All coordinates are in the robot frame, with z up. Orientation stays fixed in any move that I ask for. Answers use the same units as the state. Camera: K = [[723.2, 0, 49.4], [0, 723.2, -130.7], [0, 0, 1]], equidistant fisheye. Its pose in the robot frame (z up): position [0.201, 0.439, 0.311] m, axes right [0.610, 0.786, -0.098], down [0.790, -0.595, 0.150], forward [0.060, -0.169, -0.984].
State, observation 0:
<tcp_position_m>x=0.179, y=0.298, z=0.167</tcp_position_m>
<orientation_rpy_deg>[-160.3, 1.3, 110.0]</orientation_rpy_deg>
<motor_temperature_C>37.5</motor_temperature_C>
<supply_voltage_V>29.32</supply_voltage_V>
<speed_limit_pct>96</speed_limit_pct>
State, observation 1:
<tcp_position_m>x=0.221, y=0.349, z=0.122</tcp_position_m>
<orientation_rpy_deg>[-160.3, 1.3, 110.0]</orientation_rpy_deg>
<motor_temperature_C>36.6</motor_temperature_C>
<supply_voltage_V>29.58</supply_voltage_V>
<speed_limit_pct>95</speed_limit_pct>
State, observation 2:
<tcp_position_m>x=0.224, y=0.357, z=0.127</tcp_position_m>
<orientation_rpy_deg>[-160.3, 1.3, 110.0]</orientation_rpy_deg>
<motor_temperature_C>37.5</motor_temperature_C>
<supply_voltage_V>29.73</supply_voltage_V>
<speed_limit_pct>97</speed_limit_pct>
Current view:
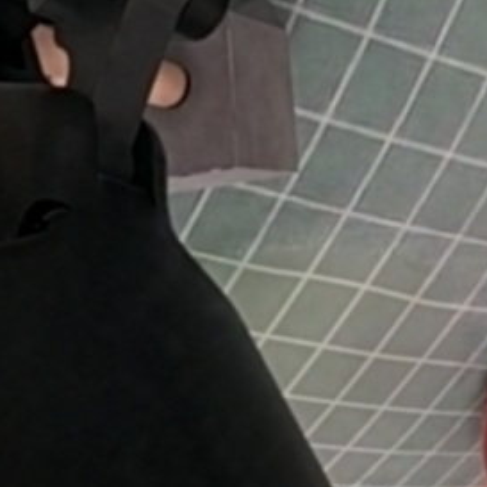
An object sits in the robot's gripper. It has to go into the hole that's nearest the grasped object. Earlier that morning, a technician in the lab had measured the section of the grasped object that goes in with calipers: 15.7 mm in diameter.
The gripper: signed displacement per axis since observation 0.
x=0.045, y=0.059, z=-0.040
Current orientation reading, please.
[-160.3, 1.3, 110.0]
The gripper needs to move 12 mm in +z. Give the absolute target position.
x=0.224, y=0.357, z=0.139
